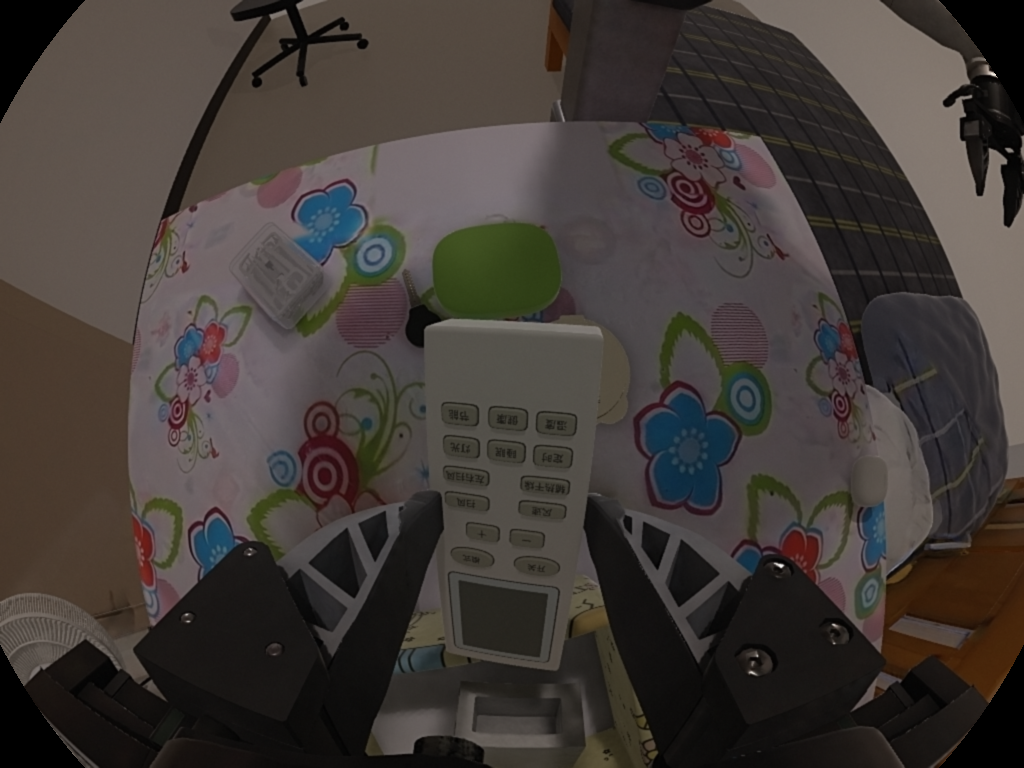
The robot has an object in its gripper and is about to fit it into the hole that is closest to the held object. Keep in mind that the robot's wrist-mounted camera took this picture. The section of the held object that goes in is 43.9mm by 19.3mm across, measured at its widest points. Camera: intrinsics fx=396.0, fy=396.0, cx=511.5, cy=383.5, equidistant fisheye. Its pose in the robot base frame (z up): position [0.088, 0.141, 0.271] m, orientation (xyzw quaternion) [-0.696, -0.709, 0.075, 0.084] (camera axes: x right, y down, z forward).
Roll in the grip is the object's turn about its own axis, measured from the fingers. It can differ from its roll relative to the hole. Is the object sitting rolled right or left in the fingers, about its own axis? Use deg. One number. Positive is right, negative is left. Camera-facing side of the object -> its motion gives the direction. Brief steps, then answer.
Across its leading end, its midline runs from [452, 636] to [560, 653]
Square in the fingers, that would run from [450, 643] to [560, 645]
So it's rolled about 11° left
=> -11
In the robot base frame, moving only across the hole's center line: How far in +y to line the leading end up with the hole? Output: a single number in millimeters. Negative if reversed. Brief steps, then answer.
Move right ≈ 7.6 mm, along [0.03, 1.00, 0.05]
Move away from the camera ≈ 0.3 mm, along [-0.55, 0.05, -0.83]
y: 7.6 × 1.0 + 0.3 × 0.05 = 7.6 mm
=> 7.6
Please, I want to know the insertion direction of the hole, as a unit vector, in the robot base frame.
[0.83, 0.00, -0.56]
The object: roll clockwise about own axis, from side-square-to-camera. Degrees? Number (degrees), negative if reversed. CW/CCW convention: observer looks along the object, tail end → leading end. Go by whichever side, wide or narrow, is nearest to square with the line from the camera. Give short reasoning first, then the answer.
Across its leading end, its midline runs from [452, 636] to [560, 653]
Square to the camera, that would run from [450, 642] to [560, 646]
So it's rolled about 10° clockwise
=> 10
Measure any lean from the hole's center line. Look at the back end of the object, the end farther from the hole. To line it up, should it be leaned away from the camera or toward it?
Toward it
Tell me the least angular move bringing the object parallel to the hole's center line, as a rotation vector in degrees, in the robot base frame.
[0, 6, 0]
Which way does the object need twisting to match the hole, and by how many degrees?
Counterclockwise, 9°
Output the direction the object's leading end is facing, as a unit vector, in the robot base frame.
[0.88, -0.01, -0.47]
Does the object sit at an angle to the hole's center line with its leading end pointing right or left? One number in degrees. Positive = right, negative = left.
0
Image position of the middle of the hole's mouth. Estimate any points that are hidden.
[517, 716]
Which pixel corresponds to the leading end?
[505, 646]
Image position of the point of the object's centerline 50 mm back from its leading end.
[508, 555]
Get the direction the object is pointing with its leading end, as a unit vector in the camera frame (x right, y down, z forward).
[-0.03, 0.96, 0.26]
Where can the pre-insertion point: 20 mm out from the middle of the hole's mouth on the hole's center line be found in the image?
[519, 703]
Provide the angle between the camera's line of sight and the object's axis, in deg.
37°
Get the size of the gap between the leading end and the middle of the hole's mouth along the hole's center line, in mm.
82.0 mm
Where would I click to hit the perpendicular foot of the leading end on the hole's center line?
[524, 646]
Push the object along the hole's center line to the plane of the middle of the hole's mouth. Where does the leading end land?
[504, 715]
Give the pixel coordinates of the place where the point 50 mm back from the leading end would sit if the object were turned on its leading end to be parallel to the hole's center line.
[507, 566]
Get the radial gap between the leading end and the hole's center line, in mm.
7.6 mm
